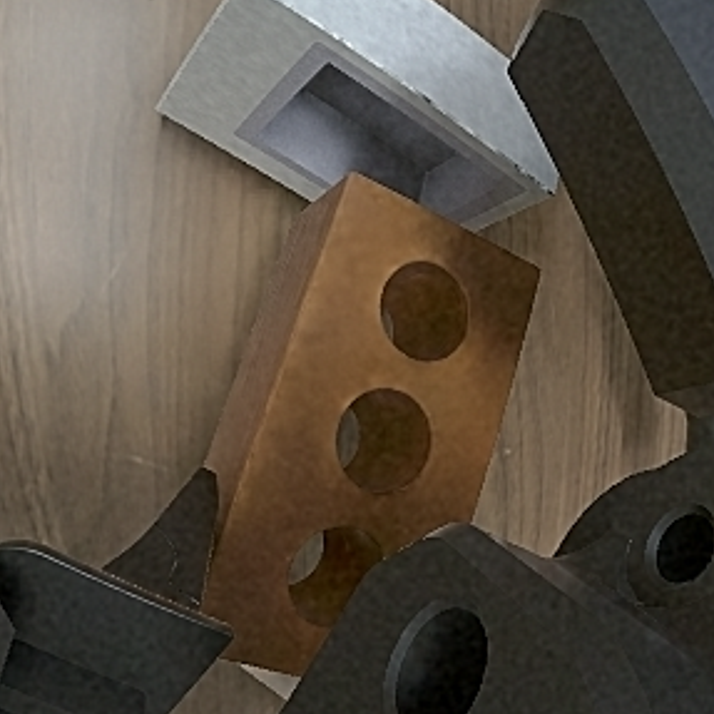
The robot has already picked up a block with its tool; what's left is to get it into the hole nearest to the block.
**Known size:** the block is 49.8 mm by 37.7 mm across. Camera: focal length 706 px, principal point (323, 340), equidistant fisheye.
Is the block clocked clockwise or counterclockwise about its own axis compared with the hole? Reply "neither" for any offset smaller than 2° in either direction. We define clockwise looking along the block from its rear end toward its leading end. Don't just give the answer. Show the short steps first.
Across its leading end, its midline runs from (319, 195) to (497, 282)
Matched to the hole, that would run from (324, 191) to (491, 283)
So it's rolled about 6° counterclockwise
Answer: Counterclockwise
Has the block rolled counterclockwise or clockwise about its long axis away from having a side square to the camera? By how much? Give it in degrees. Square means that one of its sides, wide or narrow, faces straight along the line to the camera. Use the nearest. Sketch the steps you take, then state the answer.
Across its leading end, its midline runs from (319, 195) to (497, 282)
Square to the camera, that would run from (313, 209) to (513, 273)
So it's rolled about 22° clockwise
Answer: Clockwise, 22°
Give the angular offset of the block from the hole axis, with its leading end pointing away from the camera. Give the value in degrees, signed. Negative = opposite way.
-9
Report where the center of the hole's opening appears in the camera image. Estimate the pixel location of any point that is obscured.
(373, 158)
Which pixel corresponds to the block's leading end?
(413, 240)
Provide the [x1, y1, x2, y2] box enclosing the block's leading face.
[294, 168, 543, 293]
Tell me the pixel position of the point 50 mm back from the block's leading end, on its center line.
(347, 444)
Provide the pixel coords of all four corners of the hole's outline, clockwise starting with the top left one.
(327, 61), (502, 184), (408, 233), (254, 137)
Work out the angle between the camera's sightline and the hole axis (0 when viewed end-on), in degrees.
53°
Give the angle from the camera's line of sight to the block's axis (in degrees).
68°
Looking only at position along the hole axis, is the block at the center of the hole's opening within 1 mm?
No
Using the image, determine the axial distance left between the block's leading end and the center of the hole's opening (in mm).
19.5 mm
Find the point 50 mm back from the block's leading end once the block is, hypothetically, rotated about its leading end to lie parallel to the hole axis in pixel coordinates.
(349, 438)
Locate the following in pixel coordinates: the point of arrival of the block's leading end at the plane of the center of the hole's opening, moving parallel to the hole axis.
(433, 176)
